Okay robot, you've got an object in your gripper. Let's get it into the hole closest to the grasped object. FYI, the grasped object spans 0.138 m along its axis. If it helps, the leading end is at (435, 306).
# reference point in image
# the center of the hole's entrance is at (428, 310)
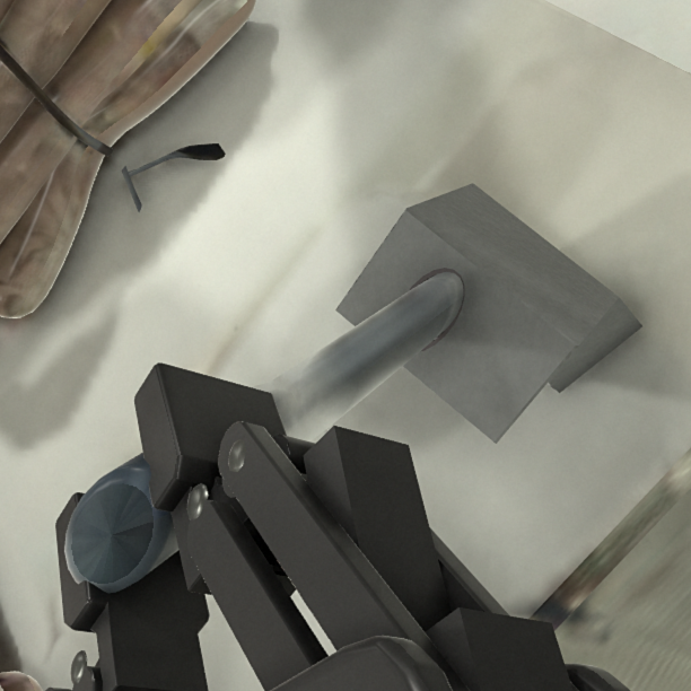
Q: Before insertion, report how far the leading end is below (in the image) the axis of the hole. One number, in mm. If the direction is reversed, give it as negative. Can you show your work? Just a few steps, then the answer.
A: Leading end at (435, 306), hole at (428, 310)
Gap along the axis ≈ 3.3 mm
Pushed straight in, it lands at (439, 303)
Its miss has a component of 8.2 px toward the top of the picture
Scale that way ≈ 4.01 px/mm
Offset = 8.2 / 4.01 = 2.0 mm
Final answer: -2.0

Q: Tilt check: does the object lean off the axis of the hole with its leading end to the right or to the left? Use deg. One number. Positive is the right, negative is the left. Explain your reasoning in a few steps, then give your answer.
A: Leading end at (435, 306)
50 mm back along its center line: (359, 361)
If it were straight, that would be at (355, 358)
The difference has a component of 4.1 px to the right
At about 4.69 px/mm, that's 4.1 / 4.69 = 0.9 mm
Its rear end leans asin(0.9 / 50) = 1° that way, so its leading end points to the left
Final answer: -1

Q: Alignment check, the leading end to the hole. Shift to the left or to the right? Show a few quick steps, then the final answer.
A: Leading end at (435, 306), hole at (428, 310)
Gap along the axis ≈ 3.3 mm
Pushed straight in, it lands at (439, 303)
Its miss has a component of 10.3 px to the right
Scale that way ≈ 3.94 px/mm
Offset = 10.3 / 3.94 = 2.6 mm
Final answer: Left

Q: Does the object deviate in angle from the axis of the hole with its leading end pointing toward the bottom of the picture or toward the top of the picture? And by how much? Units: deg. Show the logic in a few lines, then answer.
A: Leading end at (435, 306)
50 mm back along its center line: (359, 361)
If it were straight, that would be at (355, 358)
The difference has a component of 2.5 px toward the bottom of the picture
At about 4.84 px/mm, that's 2.5 / 4.84 = 0.5 mm
Its rear end leans asin(0.5 / 50) = 1° that way, so its leading end points toward the top of the picture
Final answer: Up, 1°

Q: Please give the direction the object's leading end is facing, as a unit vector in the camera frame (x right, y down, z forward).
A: [0.39, -0.24, 0.89]

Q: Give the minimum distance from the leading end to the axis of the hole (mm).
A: 3.3 mm
